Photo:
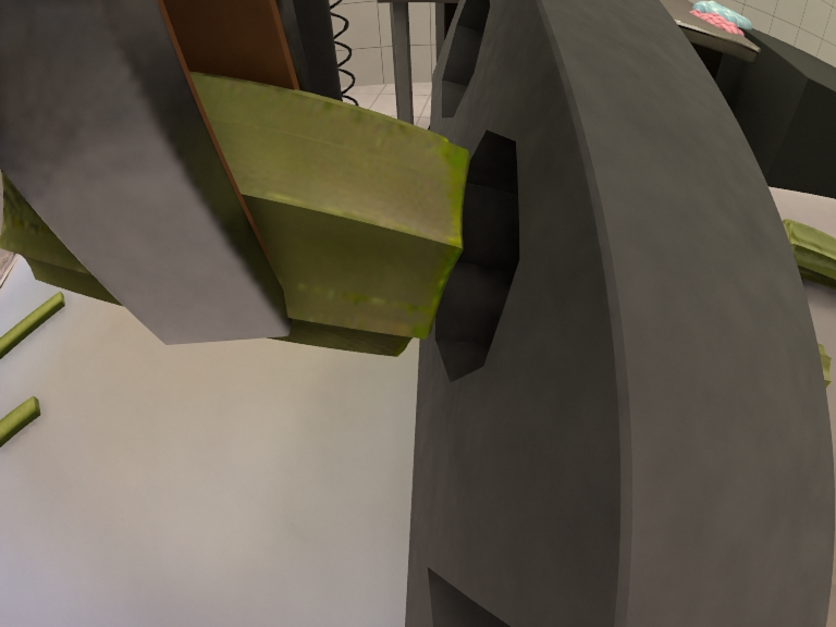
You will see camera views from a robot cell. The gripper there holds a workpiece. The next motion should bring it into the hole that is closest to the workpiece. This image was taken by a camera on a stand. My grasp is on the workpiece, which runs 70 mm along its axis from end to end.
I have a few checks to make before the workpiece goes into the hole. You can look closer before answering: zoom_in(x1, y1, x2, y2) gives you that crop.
zoom_in(100, 130, 590, 620)
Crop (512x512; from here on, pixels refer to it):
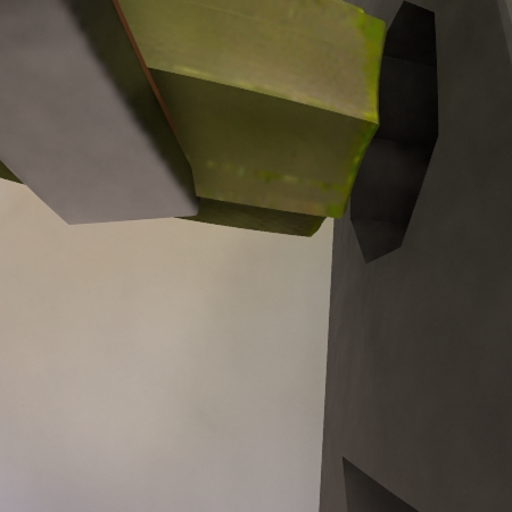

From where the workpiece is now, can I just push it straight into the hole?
No. Tilt the workpiece's tail end 5° down in the image and 5° away from the camera, pivoting on its leading end. Then slide it straight in.

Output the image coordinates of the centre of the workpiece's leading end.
x=341, y=121

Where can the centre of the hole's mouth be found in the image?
x=384, y=128

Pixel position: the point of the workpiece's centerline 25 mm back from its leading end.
x=193, y=85

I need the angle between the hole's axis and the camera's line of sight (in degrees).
73°

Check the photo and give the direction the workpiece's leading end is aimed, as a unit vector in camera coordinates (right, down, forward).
[0.94, 0.20, 0.29]

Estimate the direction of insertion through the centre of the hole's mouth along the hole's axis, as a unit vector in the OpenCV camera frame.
[0.97, 0.13, 0.20]

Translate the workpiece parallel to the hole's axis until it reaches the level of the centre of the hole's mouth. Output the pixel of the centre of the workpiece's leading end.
x=384, y=128

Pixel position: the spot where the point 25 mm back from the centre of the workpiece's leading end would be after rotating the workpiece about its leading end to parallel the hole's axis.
x=191, y=98

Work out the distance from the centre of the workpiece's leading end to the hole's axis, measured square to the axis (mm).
0.1 mm
